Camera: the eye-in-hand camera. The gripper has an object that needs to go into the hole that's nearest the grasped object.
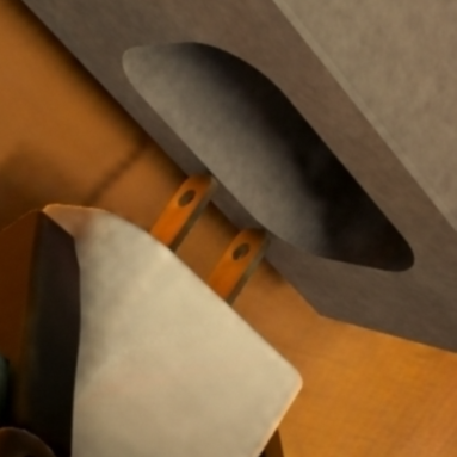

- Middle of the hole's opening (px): [264, 162]
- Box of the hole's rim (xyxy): [123, 43, 414, 271]
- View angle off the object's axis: 69°
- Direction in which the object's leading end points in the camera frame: [0.57, -0.80, 0.19]
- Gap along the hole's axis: 0.0 cm
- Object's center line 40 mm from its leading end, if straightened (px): [69, 430]
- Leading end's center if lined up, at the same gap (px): [263, 163]
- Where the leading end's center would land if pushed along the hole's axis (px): [234, 203]

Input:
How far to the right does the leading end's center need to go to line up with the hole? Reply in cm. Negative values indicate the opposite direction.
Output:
0.0

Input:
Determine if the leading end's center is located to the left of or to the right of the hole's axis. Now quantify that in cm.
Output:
0.0 cm

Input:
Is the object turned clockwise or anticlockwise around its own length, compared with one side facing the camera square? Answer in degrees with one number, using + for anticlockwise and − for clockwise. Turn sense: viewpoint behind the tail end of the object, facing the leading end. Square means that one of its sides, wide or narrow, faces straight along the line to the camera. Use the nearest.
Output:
-34

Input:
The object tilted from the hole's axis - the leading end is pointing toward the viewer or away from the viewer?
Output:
Away

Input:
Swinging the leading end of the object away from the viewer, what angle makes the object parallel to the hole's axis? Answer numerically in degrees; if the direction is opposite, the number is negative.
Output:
-2

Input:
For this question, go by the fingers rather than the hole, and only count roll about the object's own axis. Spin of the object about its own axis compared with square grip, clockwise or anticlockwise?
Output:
Anticlockwise

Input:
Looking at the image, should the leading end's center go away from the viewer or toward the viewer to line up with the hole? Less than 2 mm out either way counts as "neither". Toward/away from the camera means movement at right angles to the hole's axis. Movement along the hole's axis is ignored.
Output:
Toward

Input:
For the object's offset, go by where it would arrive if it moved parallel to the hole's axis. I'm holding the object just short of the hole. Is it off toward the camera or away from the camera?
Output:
It's off away from the camera.

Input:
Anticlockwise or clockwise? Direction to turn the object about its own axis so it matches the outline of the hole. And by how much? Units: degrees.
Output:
Clockwise, 1°

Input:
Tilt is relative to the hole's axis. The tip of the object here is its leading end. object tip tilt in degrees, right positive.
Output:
-2

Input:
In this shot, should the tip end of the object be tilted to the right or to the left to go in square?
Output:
It should be tilted to the right.
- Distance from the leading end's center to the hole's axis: 1.9 cm
